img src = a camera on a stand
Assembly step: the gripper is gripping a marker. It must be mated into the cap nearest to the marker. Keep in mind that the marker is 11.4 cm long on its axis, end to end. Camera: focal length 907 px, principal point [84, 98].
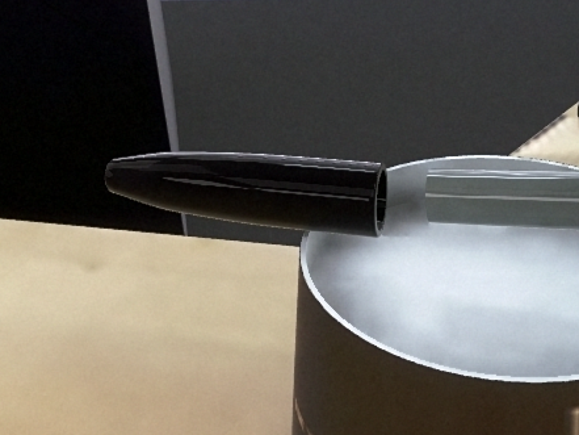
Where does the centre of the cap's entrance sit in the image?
[381, 200]
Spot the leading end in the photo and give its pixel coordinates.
[430, 195]
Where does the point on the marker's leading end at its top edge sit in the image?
[430, 168]
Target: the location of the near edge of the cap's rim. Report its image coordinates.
[376, 199]
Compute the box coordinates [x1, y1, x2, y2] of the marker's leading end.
[425, 168, 434, 222]
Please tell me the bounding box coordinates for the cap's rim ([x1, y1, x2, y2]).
[376, 169, 386, 230]
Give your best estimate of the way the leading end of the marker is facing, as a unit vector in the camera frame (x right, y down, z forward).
[-0.87, 0.02, 0.50]
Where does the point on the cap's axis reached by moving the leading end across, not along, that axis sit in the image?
[429, 204]
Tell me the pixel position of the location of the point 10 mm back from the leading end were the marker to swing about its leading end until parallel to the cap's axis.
[496, 201]
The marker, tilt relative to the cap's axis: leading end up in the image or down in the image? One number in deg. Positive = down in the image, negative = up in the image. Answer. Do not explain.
3
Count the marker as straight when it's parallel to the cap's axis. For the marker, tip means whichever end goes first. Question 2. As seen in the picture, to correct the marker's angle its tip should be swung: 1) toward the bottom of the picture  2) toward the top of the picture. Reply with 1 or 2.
2
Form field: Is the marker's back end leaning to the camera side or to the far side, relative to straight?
The back end leans 3° to the camera side.
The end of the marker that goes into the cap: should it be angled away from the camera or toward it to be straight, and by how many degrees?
Toward the camera, 3°
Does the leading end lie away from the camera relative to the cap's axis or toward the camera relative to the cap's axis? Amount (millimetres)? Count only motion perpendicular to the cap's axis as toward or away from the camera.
1 mm toward
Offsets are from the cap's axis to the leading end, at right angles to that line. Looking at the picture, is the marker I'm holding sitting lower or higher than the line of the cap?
higher
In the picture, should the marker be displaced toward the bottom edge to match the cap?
Yes
